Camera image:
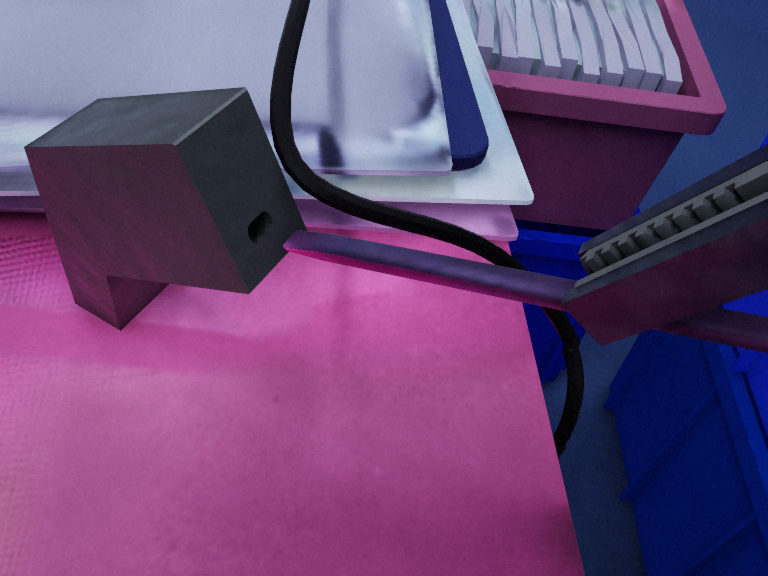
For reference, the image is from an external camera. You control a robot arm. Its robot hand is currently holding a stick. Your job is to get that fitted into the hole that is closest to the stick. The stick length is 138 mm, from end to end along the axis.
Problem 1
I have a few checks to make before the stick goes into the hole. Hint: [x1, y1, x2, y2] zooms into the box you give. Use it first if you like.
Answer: [210, 110, 440, 340]
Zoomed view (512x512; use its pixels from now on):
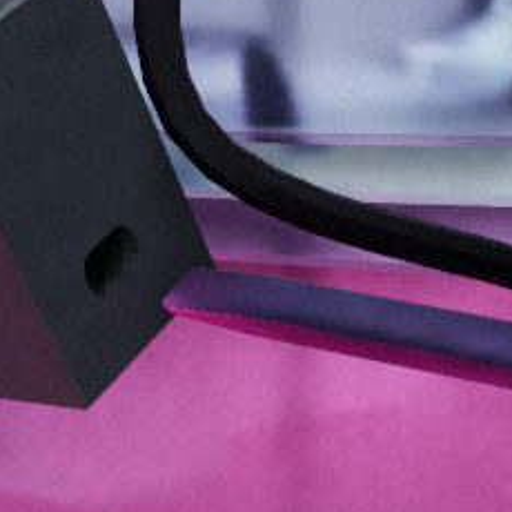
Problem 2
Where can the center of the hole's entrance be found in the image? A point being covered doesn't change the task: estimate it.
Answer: (112, 261)
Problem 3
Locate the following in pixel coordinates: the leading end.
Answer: (176, 288)
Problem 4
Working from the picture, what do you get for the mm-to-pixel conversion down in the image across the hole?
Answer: 9.5
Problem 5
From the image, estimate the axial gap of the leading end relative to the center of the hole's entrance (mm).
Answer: 2.0 mm
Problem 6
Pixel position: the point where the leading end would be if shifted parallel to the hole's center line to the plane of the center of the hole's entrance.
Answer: (162, 287)
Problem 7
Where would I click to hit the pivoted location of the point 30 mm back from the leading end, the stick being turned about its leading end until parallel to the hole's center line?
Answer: (405, 305)
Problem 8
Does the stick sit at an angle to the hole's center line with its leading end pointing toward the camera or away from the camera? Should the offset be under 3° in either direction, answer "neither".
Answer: Toward
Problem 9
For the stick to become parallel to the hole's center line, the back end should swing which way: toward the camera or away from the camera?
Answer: Toward
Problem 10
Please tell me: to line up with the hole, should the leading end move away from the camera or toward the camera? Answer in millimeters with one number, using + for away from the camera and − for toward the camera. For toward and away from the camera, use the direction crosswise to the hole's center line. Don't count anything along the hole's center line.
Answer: -8.1
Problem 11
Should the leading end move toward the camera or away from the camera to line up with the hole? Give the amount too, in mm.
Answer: Toward, 8.1 mm
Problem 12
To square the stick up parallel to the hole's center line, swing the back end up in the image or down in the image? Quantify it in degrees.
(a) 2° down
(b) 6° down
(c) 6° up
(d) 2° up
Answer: c
